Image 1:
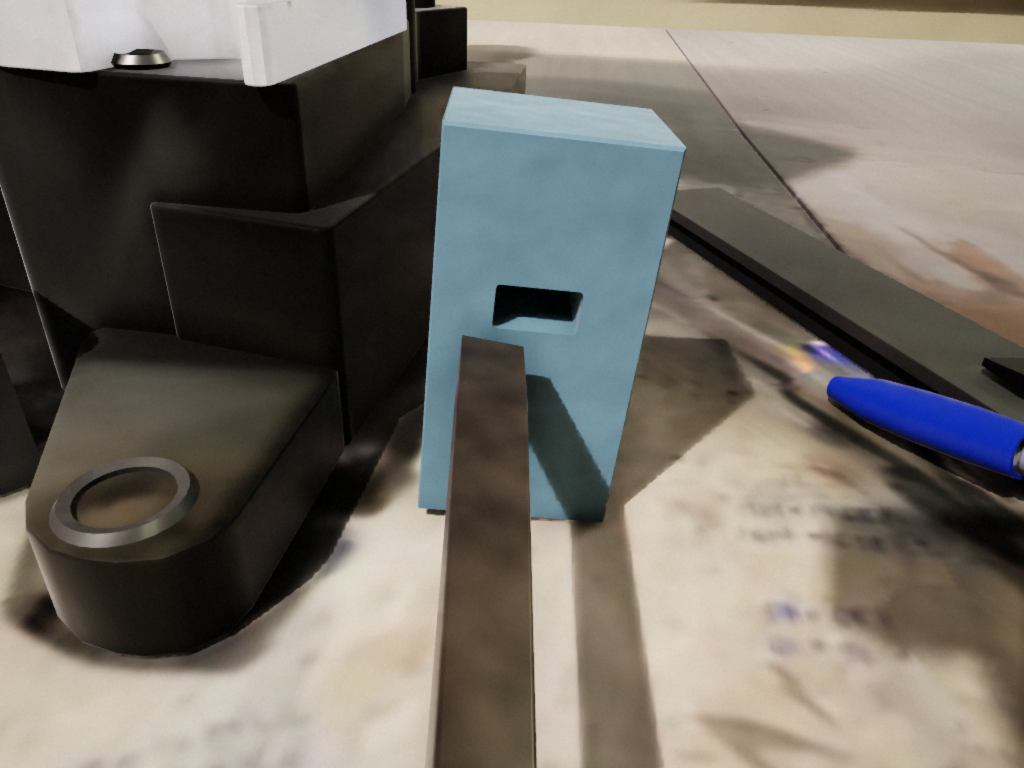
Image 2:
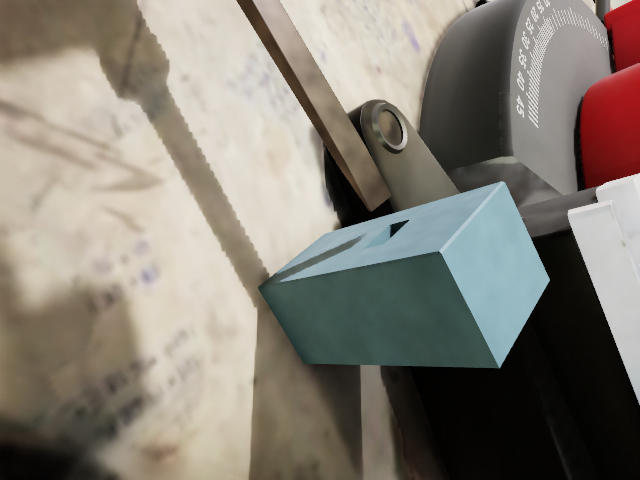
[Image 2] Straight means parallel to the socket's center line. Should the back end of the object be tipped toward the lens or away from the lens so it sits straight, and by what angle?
Toward the lens, 3.1°

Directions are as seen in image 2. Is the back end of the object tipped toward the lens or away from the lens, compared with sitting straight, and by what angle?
Away from the lens, 3.1°

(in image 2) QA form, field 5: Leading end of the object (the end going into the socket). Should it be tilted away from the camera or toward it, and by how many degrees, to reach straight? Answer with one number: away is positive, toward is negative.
3.1°

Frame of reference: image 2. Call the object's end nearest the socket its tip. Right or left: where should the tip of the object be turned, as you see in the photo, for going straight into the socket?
left

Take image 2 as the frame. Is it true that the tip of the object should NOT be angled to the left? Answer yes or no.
no

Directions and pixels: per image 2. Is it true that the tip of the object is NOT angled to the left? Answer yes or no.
yes

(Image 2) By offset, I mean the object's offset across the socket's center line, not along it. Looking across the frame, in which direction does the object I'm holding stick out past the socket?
To the right.

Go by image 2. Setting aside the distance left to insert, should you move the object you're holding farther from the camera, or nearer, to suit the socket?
Nearer

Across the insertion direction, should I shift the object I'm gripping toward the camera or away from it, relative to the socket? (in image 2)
I should shift it toward the camera.
